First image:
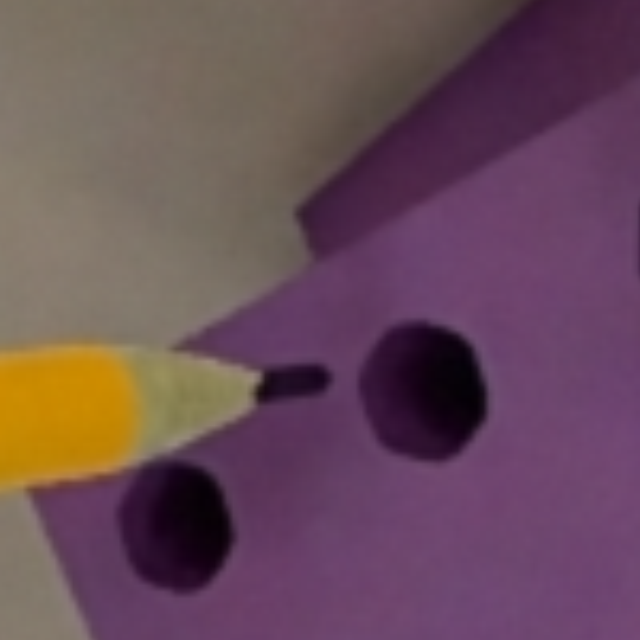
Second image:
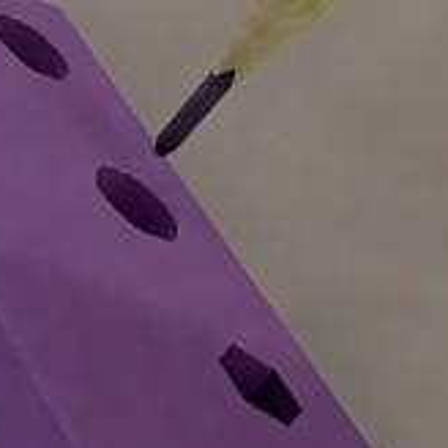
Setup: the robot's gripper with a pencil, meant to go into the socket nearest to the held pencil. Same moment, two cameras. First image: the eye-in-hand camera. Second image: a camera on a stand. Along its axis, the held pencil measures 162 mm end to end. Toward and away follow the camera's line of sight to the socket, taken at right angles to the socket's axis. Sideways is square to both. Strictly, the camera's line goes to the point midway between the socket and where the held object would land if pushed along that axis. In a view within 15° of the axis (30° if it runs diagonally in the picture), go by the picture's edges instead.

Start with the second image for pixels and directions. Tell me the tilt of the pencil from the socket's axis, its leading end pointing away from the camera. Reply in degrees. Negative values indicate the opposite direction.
0

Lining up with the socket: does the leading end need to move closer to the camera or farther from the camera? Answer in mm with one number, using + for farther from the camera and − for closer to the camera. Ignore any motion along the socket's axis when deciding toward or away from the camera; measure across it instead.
-5.0

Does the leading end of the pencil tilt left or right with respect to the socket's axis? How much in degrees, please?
0°
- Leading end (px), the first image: (326, 377)
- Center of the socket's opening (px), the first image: (422, 391)
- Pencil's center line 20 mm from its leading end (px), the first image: (149, 401)
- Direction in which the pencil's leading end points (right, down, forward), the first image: [0.67, -0.02, 0.74]
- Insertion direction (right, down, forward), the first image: [0.67, -0.02, 0.74]
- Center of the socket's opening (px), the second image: (136, 203)
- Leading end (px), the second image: (157, 154)
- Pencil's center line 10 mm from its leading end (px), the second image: (230, 68)
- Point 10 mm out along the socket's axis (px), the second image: (211, 117)
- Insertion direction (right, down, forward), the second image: [-0.56, 0.71, 0.43]
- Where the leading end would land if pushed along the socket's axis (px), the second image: (138, 176)
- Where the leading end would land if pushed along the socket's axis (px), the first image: (348, 374)

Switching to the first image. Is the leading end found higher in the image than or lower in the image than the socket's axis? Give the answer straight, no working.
Higher

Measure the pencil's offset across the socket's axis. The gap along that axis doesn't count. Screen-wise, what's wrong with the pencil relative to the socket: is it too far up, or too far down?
It's too far up on the screen.

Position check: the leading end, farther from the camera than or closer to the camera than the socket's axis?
Farther

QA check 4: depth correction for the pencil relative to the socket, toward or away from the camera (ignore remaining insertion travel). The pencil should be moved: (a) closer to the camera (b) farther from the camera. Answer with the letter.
a
